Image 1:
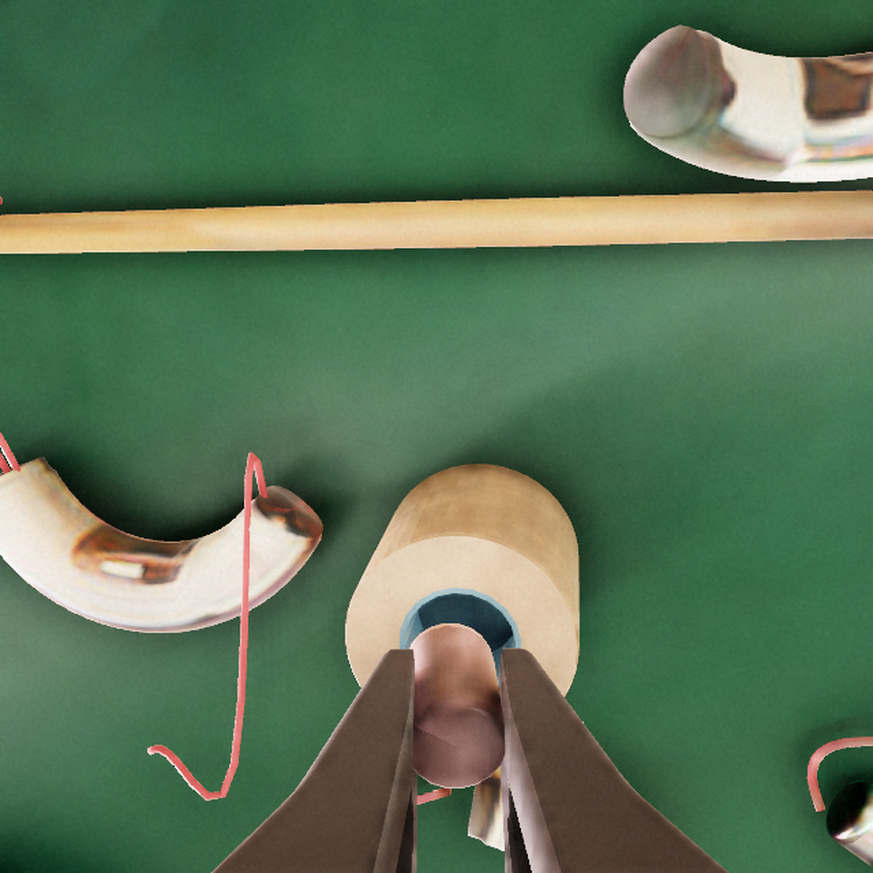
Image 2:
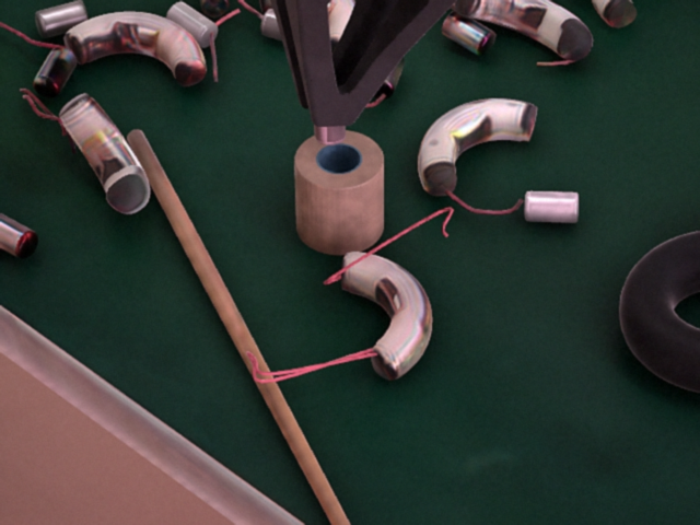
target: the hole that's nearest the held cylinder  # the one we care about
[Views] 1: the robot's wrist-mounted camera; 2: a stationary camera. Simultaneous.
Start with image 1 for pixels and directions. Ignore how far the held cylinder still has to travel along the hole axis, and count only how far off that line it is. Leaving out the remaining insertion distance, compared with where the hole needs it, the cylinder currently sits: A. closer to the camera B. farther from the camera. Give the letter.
A
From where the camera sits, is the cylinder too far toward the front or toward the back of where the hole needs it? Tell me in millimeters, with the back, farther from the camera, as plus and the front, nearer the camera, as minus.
-3 mm
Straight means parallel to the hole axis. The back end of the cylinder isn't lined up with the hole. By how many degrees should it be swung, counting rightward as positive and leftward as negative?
-9.1°
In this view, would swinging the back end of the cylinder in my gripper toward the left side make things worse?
No
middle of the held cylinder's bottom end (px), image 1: (449, 660)
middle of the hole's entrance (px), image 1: (459, 644)
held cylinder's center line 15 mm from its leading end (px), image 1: (454, 726)
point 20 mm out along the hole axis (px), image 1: (440, 723)
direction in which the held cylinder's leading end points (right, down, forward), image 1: [-0.03, -0.27, 0.96]
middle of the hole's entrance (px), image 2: (339, 158)
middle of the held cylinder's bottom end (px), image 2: (330, 138)
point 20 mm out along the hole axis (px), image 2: (338, 115)
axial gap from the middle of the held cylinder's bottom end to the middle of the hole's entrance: 11 mm
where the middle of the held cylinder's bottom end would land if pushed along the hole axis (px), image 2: (330, 161)
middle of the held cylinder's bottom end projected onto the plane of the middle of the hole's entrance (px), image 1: (458, 623)
